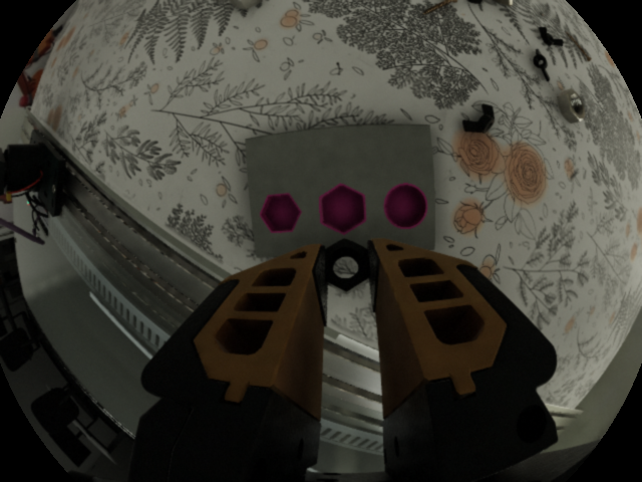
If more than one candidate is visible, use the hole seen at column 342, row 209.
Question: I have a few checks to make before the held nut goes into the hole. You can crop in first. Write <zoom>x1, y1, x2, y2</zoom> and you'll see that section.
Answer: <zoom>210, 150, 450, 390</zoom>
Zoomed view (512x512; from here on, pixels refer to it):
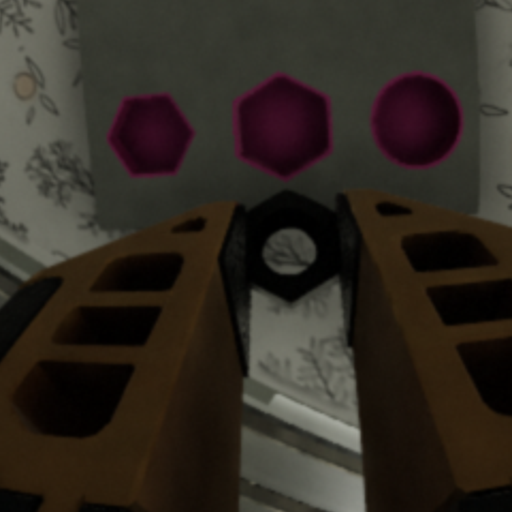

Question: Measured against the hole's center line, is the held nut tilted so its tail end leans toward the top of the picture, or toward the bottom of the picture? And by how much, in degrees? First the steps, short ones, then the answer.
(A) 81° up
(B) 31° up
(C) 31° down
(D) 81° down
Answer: Leading end at (290, 256)
10 mm back along its center line: (288, 244)
If it were straight, that would be at (289, 276)
The difference has a component of 29.2 px toward the top of the picture
At about 5.62 px/mm, that's 29.2 / 5.62 = 5.2 mm
Its tail end leans asin(5.2 / 10) = 31° that way, so its leading end points toward the bottom of the picture
So: B

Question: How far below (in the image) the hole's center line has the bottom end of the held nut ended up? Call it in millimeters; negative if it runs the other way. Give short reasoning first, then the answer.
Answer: Leading end at (290, 256), hole at (282, 126)
Gap along the axis ≈ 26.3 mm
Pushed straight in, it lands at (291, 219)
Its miss has a component of 92.8 px toward the bottom of the picture
Scale that way ≈ 4.25 px/mm
Offset = 92.8 / 4.25 = 21.8 mm
So: 21.8
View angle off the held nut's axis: 12°
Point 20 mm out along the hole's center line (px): (279, 135)
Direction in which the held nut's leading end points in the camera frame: [0.12, 0.33, 0.94]
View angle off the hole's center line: 5°
